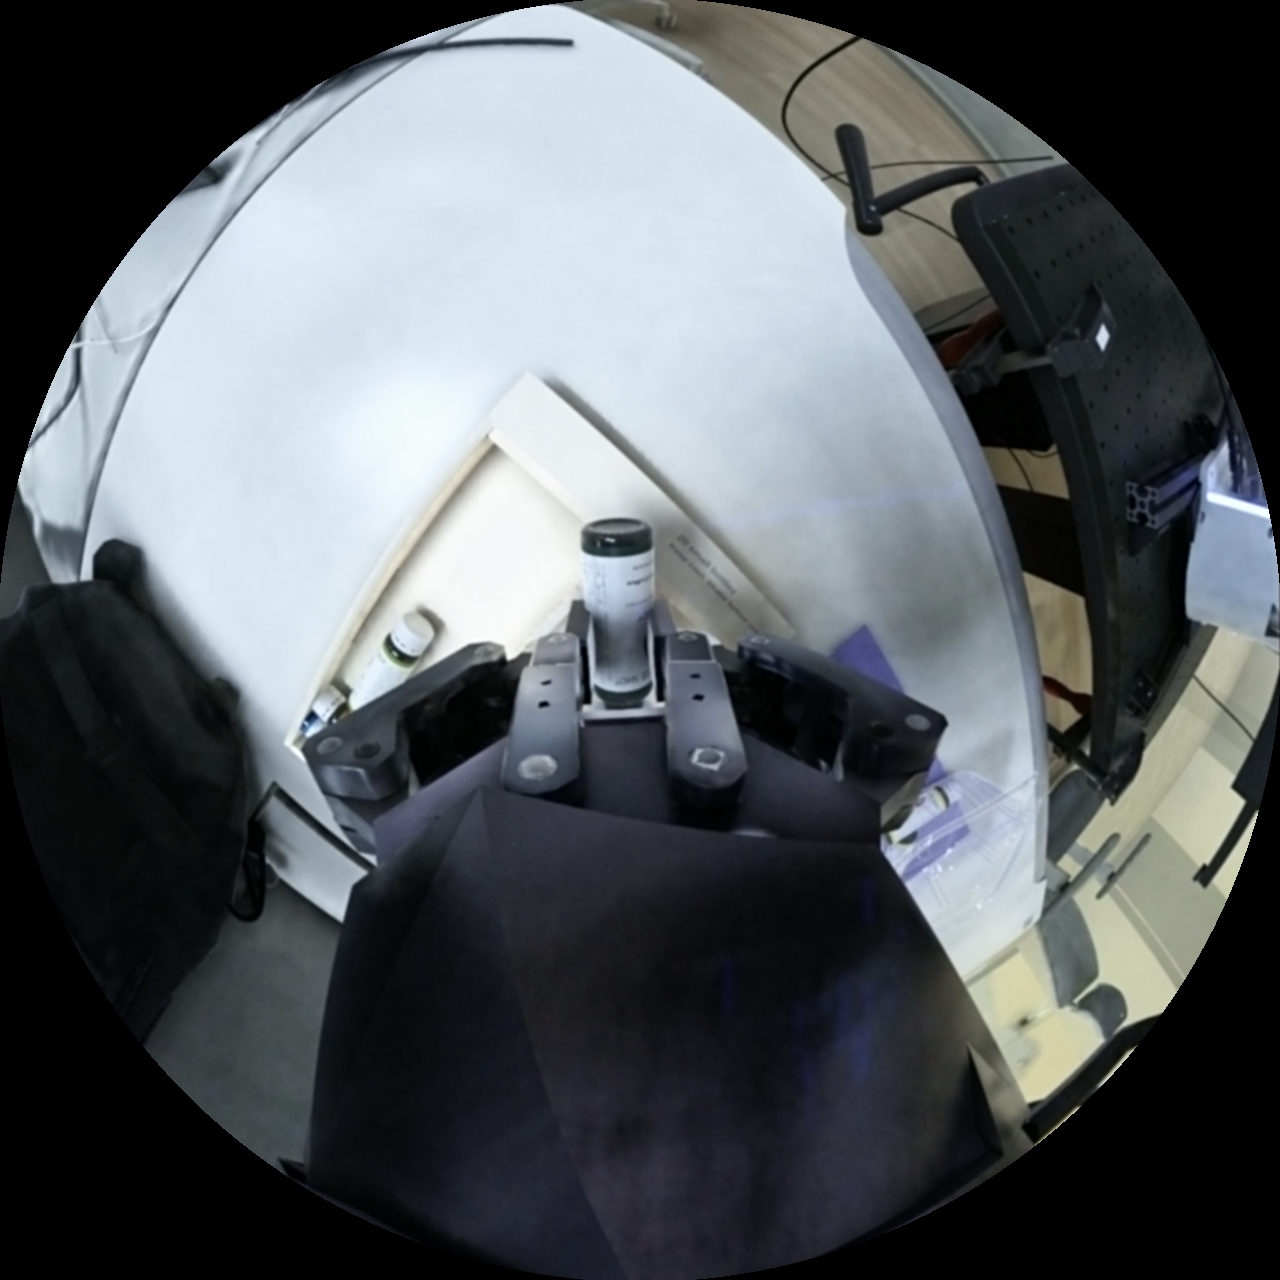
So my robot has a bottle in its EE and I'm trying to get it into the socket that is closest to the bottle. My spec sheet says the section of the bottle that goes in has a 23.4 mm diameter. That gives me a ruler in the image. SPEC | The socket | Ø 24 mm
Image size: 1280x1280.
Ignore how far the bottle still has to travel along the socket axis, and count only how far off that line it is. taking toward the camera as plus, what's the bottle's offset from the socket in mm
-1.5 mm
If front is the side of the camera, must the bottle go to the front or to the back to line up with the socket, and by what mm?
To the front, 1.5 mm.
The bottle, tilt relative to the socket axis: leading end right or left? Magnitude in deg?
0 degrees
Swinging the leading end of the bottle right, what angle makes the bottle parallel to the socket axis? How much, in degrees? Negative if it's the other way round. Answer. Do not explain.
0
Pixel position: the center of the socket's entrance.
(623, 710)
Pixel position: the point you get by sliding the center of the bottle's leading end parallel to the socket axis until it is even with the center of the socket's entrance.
(623, 708)
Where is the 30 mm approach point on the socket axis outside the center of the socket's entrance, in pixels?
(620, 639)
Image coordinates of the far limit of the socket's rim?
(622, 695)
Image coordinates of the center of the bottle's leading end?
(623, 702)
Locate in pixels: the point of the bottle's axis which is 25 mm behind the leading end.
(621, 647)
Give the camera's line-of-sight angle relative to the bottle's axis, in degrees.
52
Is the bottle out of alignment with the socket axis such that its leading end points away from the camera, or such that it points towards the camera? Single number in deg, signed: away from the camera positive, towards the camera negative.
7
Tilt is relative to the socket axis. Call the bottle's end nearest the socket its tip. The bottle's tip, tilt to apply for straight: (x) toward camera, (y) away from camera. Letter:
x
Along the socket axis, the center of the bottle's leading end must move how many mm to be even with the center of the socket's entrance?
2.8 mm
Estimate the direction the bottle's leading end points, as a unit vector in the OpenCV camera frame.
[0.02, 0.87, 0.49]
